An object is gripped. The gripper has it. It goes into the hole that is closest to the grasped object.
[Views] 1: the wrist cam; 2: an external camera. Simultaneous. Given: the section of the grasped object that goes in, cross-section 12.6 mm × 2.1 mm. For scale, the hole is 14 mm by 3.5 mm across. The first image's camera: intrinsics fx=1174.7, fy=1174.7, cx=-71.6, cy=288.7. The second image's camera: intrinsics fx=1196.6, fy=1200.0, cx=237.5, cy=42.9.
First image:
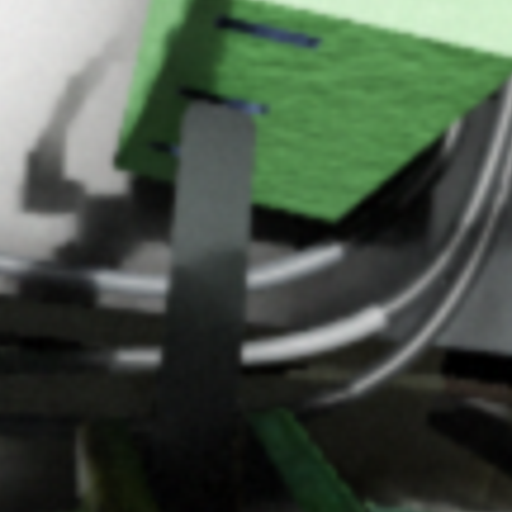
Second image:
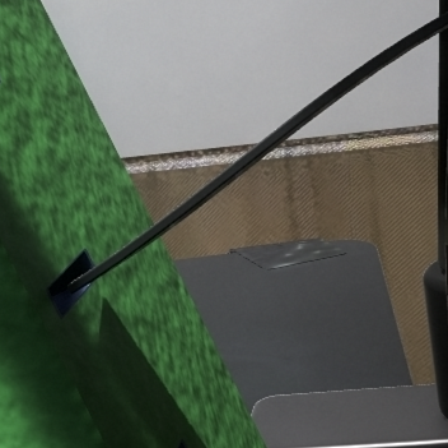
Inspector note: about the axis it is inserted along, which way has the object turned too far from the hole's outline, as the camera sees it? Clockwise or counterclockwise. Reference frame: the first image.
clockwise

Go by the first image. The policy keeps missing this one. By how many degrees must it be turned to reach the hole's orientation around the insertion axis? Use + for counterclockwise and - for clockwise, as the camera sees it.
8°

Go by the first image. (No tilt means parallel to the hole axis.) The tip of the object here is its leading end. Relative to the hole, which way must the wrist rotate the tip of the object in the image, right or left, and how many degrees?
Right, 5 degrees

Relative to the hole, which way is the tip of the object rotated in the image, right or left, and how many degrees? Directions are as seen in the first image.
Left, 5 degrees

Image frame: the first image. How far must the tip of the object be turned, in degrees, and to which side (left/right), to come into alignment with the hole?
5 degrees, right

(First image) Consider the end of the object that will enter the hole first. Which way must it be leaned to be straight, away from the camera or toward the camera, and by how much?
Toward the camera, 8°

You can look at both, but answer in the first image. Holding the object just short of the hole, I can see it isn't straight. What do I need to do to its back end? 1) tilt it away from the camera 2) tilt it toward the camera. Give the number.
1

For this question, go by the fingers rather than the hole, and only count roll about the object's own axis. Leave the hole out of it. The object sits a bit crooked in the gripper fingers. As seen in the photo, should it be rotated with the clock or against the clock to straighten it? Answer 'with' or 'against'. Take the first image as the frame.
against
